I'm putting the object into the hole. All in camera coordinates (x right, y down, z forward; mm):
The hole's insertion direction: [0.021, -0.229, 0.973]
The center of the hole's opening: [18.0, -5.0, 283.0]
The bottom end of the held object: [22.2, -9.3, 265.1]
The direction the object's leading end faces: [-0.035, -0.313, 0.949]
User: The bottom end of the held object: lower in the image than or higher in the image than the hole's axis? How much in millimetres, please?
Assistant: higher, 8 mm
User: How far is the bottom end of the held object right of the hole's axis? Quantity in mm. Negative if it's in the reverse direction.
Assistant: 4
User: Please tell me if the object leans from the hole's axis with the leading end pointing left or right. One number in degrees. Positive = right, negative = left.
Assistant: -3.2
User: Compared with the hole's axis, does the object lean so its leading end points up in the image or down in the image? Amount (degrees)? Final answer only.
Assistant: up, 5.0°
